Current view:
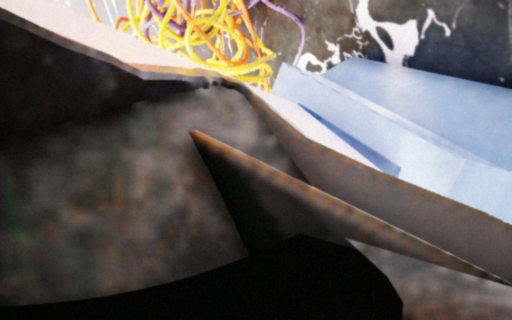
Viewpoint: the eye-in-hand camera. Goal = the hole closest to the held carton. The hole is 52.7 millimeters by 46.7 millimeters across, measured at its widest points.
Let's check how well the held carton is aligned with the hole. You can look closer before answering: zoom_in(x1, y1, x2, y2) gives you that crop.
zoom_in(202, 10, 512, 320)
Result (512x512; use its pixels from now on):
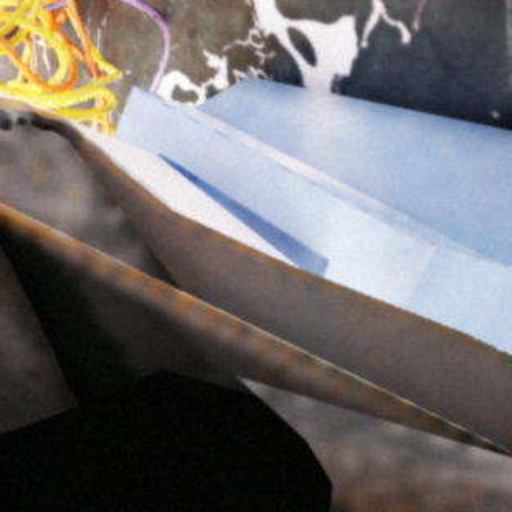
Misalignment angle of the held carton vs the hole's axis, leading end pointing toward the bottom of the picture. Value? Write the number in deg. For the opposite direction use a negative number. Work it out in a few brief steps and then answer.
Leading end at [165, 312]
10 mm back along its center line: [121, 299]
If it were straight, that would be at [120, 304]
The difference has a component of 4.4 px toward the top of the picture
At about 5.68 px/mm, that's 4.4 / 5.68 = 0.8 mm
Its tail end leans asin(0.8 / 10) = 5° that way, so its leading end points toward the bottom of the picture
Final answer: 5
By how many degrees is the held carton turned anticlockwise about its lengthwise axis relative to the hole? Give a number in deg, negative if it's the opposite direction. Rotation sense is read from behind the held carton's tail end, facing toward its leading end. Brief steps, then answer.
Across its leading end, its midline runs from [110, 410] to [223, 207]
Matched to the hole, that would run from [112, 413] to [220, 204]
So it's rolled about 3° clockwise
Final answer: -3
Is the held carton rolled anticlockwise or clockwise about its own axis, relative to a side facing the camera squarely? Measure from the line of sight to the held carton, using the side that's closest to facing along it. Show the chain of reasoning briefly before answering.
Across its leading end, its midline runs from [110, 410] to [223, 207]
Square to the camera, that would run from [131, 429] to [198, 196]
So it's rolled about 21° clockwise
Final answer: Clockwise
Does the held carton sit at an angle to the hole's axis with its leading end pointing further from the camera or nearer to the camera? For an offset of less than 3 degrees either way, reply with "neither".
neither
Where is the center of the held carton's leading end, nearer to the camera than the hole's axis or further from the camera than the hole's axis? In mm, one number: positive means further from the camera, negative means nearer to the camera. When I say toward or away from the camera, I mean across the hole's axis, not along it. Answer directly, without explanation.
0.2
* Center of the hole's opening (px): [180, 314]
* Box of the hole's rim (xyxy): [75, 152, 331, 511]
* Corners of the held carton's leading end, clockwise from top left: [159, 156], [308, 273], [171, 500], [63, 339]
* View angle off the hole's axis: 51 degrees
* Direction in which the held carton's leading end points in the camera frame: [0.81, 0.26, 0.52]
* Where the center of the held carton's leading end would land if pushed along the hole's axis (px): [179, 315]
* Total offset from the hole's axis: 0.3 mm
